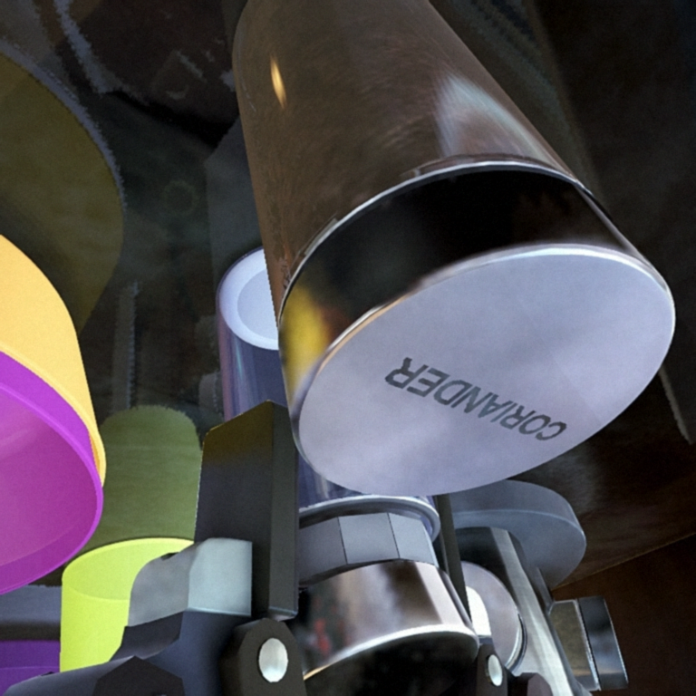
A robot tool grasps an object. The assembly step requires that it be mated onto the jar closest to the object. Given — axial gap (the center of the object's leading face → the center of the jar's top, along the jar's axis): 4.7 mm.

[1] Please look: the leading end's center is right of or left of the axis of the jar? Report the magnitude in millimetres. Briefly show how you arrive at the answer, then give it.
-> Leading end at (347, 627), jar at (350, 599)
Gap along the axis ≈ 4.7 mm
Pushed straight on, it lands at (342, 602)
Its miss has a component of 8.3 px left
Scale that way ≈ 5.1 px/mm
Offset = 8.3 / 5.1 = 1.6 mm
Answer: left, 1.6 mm

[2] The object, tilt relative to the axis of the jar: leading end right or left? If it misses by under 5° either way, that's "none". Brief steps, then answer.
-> Leading end at (347, 627)
10 mm back along its center line: (365, 681)
If it were straight, that would be at (358, 685)
The difference has a component of 7.5 px right
At about 5.58 px/mm, that's 7.5 / 5.58 = 1.3 mm
Its tail end leans asin(1.3 / 10) = 7° that way, so its leading end points left
Answer: left

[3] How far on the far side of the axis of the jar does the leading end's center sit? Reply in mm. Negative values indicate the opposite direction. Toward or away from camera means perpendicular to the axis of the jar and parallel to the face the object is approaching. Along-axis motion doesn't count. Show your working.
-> Leading end at (347, 627), jar at (350, 599)
Gap along the axis ≈ 4.7 mm
Pushed straight on, it lands at (342, 602)
Its miss has a component of 0.6 px away from the camera
Scale that way ≈ 1.63 px/mm
Offset = 0.6 / 1.63 = 0.4 mm
Answer: 0.4

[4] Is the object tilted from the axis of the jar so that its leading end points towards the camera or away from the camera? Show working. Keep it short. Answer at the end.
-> If it were straight, the object would be seen about 75° from end-on
It's seen about 68° from end-on
Its tail end leans 75 - 68 = 7° towards the camera, so its leading end points away from the camera
Answer: away
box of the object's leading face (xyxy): [234, 560, 450, 685]
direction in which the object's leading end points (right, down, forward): [-0.32, -0.62, 0.71]
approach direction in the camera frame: [-0.20, -0.74, 0.64]
